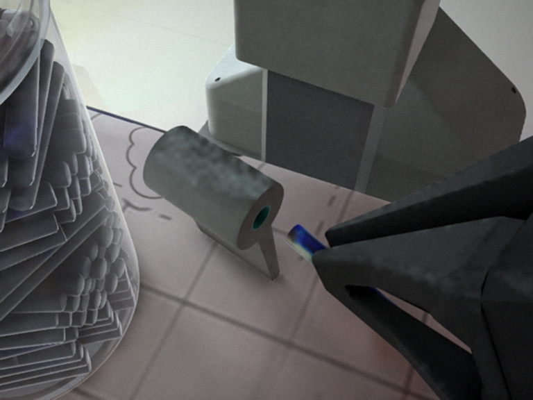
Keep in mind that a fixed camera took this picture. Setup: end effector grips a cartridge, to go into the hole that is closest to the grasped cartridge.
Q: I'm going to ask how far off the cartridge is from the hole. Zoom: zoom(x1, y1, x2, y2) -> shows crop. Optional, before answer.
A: zoom(230, 150, 330, 250)
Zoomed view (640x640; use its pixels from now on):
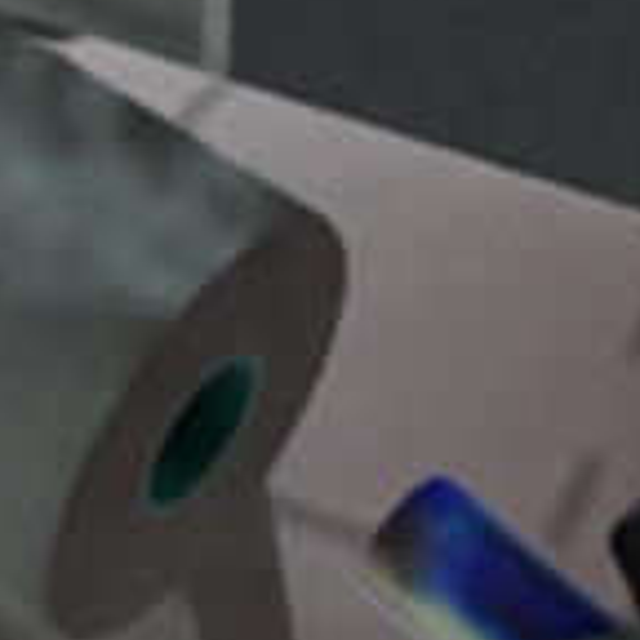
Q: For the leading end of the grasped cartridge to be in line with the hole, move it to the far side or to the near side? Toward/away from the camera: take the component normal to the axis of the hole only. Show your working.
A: Leading end at (394, 524), hole at (201, 433)
Gap along the axis ≈ 12.1 mm
Pushed straight in, it lands at (209, 405)
Its miss has a component of 8.4 px to the near side
Scale that way ≈ 6.46 px/mm
Offset = 8.4 / 6.46 = 1.3 mm
=> far side
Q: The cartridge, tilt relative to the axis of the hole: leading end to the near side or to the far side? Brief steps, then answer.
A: If it were straight, the cartridge would be seen about 73° from end-on
It's seen about 78° from end-on
Its rear end leans 78 - 73 = 5° to the far side, so its leading end points to the near side
=> near side
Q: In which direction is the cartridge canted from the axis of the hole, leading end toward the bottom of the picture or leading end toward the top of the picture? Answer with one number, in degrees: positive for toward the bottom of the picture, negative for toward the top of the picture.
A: -7
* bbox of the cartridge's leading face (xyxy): [346, 468, 441, 579]
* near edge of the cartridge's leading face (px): (381, 516)
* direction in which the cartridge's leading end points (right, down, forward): [-0.74, -0.62, 0.27]
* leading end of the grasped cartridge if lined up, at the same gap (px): (384, 552)
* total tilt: 9°
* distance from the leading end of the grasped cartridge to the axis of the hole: 2.0 mm
